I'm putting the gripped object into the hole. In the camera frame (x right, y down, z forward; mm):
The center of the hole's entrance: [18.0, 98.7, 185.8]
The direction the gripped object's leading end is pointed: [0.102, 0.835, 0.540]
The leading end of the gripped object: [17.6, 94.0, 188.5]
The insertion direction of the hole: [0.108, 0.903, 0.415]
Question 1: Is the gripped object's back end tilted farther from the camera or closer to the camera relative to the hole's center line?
Closer

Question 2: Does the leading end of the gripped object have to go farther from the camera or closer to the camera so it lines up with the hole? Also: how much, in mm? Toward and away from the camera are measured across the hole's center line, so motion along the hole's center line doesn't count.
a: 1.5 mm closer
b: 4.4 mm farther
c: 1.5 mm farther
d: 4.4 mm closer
d

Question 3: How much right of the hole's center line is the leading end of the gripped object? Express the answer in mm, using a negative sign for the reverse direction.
0.0

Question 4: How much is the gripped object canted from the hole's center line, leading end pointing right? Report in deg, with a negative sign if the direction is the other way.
0
